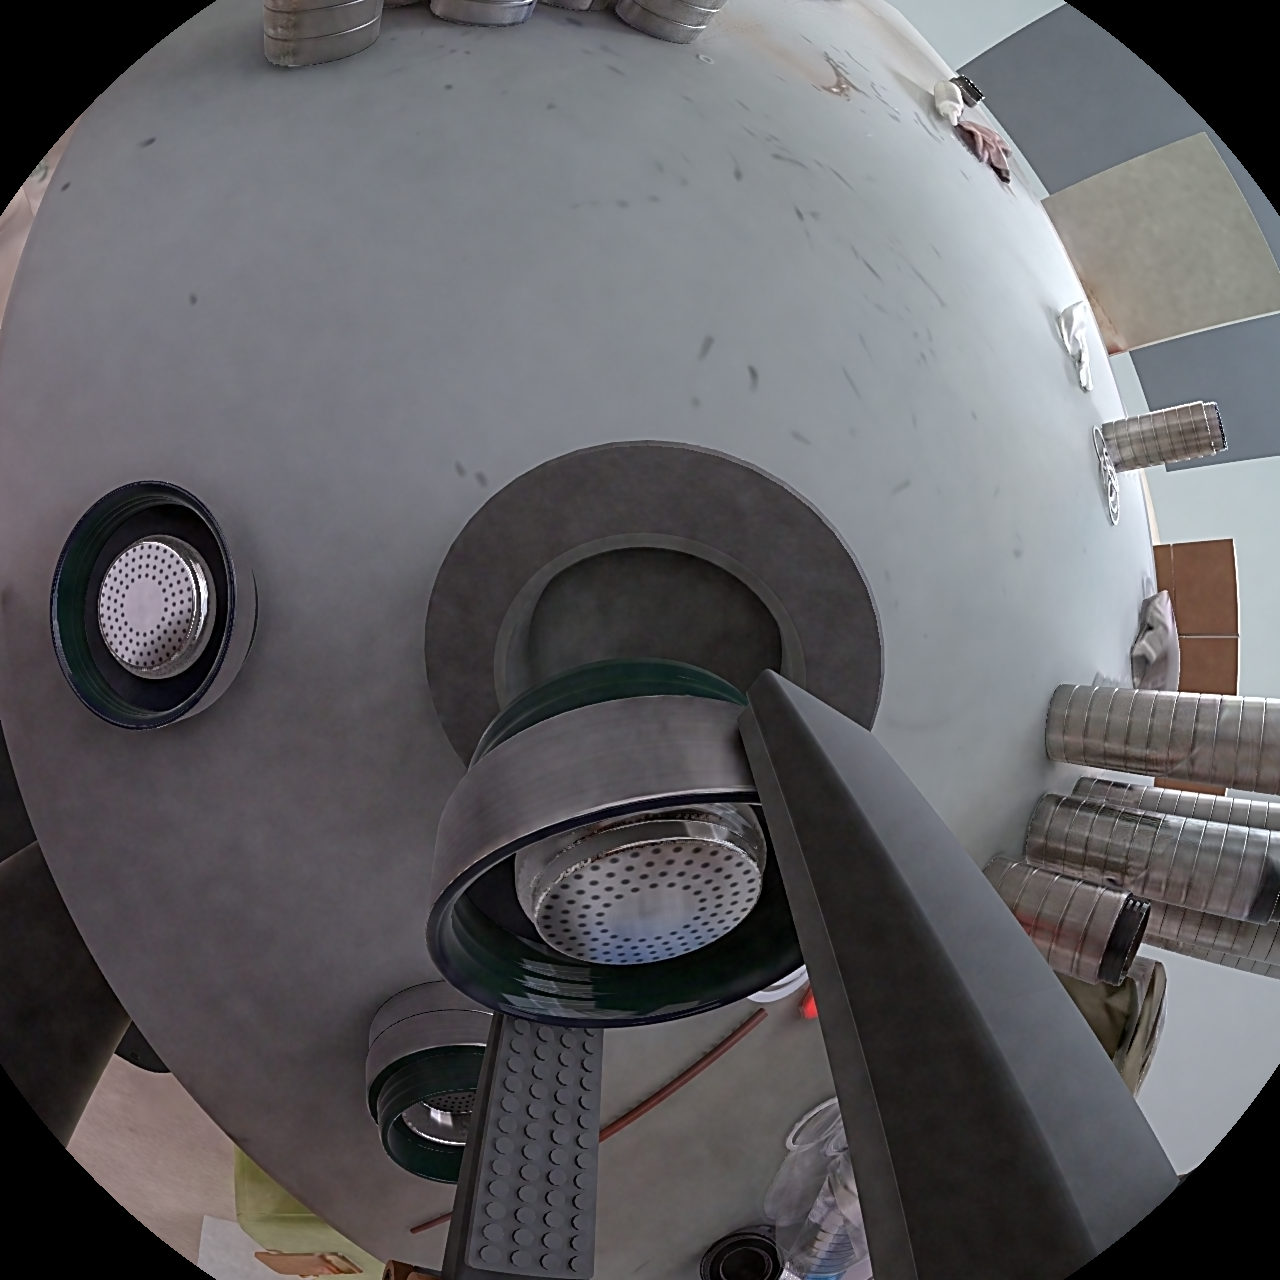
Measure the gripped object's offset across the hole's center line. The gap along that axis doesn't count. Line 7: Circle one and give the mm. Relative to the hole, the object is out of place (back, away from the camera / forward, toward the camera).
Back, away from the camera, 13.7 mm
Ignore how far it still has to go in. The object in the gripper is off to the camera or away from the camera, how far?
Away from the camera, 13.7 mm.
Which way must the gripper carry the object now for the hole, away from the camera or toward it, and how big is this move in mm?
Toward the camera, 13.7 mm.
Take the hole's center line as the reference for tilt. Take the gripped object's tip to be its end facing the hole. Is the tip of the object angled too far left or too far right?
Too far left
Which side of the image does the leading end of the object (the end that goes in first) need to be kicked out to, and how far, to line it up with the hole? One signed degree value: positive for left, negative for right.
-17°
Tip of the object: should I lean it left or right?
Right.
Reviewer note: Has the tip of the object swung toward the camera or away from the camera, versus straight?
The tip has swung 4° toward the camera.
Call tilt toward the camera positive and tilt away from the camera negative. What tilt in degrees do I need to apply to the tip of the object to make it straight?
-4°
